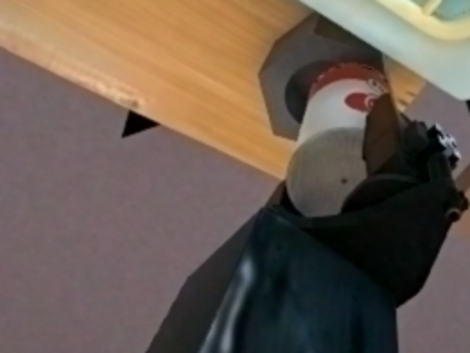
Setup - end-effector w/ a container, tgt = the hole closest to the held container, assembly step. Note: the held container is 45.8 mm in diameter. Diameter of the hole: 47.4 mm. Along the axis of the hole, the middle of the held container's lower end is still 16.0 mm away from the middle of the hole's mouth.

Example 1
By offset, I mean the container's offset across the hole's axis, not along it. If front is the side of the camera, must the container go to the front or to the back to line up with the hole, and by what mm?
To the back, 9 mm.

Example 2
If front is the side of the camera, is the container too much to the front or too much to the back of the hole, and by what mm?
Too much to the front, 9 mm.

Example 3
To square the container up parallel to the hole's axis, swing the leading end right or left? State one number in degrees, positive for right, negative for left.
0

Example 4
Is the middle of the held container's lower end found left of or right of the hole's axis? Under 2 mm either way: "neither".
right

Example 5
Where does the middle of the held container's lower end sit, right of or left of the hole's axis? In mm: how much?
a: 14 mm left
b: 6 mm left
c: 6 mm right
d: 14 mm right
d

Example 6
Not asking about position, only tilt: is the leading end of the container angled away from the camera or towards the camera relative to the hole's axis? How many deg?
away, 4°

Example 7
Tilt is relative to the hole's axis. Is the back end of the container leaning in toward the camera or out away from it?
toward

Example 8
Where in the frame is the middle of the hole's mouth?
(326, 97)

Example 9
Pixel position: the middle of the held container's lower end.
(351, 102)

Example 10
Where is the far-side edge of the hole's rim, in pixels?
(321, 131)

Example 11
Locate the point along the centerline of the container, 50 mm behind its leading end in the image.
(345, 166)

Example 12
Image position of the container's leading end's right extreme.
(393, 106)

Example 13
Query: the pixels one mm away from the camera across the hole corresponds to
1.5

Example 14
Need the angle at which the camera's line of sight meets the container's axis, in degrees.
31°

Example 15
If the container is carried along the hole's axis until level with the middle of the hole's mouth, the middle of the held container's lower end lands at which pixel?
(353, 85)
